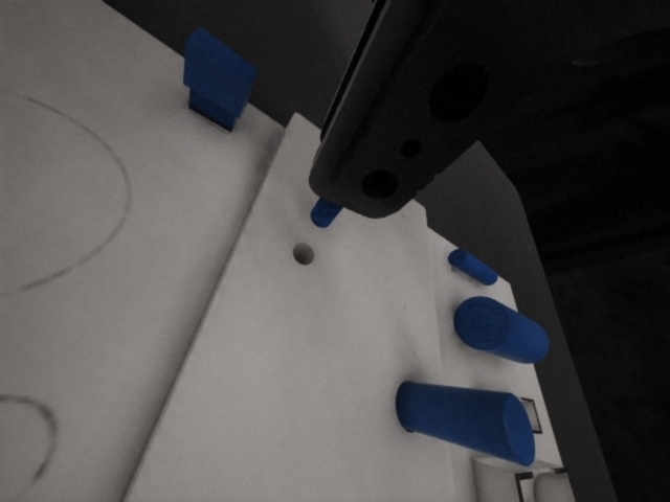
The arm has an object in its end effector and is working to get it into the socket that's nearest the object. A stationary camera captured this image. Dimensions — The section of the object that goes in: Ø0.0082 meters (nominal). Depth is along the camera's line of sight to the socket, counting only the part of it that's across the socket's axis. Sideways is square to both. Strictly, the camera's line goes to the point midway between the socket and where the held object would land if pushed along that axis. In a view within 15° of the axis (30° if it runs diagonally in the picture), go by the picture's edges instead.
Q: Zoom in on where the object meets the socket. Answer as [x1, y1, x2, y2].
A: [270, 180, 380, 290]
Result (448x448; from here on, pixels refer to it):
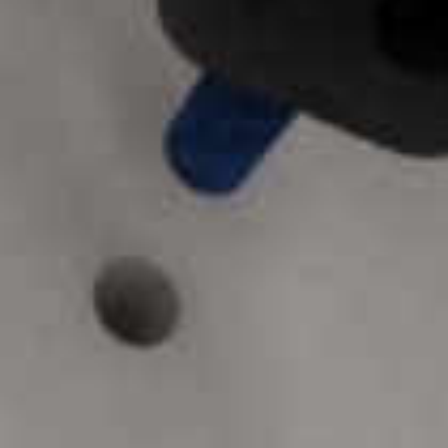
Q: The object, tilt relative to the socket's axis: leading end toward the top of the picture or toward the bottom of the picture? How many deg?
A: Down, 8°
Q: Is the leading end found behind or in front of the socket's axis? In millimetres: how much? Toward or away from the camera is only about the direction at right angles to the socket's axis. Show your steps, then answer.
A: Leading end at [204, 158], socket at [137, 300]
Gap along the axis ≈ 11.2 mm
Pushed straight in, it lands at [145, 210]
Its miss has a component of 63.5 px away from the viewer
Scale that way ≈ 8.37 px/mm
Offset = 63.5 / 8.37 = 7.6 mm
So: Behind, 7.6 mm
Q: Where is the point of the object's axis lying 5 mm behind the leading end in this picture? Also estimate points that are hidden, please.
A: [225, 126]
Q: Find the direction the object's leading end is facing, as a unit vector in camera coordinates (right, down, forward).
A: [-0.42, 0.42, 0.80]
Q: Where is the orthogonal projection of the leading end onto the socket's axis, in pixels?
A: [199, 255]
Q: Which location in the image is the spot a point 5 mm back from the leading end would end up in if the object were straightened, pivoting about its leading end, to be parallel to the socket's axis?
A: [234, 130]
